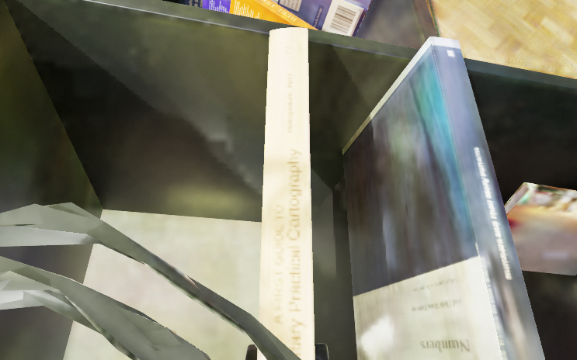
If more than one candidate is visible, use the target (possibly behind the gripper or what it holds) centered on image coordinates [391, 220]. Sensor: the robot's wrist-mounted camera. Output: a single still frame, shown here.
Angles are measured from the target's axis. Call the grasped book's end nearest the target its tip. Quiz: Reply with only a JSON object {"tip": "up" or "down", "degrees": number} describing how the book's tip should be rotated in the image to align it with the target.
{"tip": "down", "degrees": 4.9}
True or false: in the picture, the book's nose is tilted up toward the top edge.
True
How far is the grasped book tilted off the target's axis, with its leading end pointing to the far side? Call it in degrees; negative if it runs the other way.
-16.2
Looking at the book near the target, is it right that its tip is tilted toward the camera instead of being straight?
Yes
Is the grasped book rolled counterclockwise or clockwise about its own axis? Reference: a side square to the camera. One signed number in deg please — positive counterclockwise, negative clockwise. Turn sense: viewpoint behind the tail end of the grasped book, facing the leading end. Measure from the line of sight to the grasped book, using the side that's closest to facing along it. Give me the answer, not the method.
15.8
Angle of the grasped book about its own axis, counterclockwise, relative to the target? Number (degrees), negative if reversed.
-1.3
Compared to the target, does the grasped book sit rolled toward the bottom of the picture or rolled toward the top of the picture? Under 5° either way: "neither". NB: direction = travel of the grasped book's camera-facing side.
neither
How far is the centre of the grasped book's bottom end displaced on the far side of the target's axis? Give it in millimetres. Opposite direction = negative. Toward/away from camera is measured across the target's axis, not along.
-8.0
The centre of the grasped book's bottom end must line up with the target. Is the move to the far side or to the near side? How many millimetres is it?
far side, 8.0 mm
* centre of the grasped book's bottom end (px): (311, 228)
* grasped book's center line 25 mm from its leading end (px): (278, 228)
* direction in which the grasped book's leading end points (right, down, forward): [1.00, -0.01, -0.08]
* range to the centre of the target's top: 31.5 cm
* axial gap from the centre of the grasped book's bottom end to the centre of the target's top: 70.6 mm
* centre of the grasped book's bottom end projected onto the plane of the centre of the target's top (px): (395, 235)
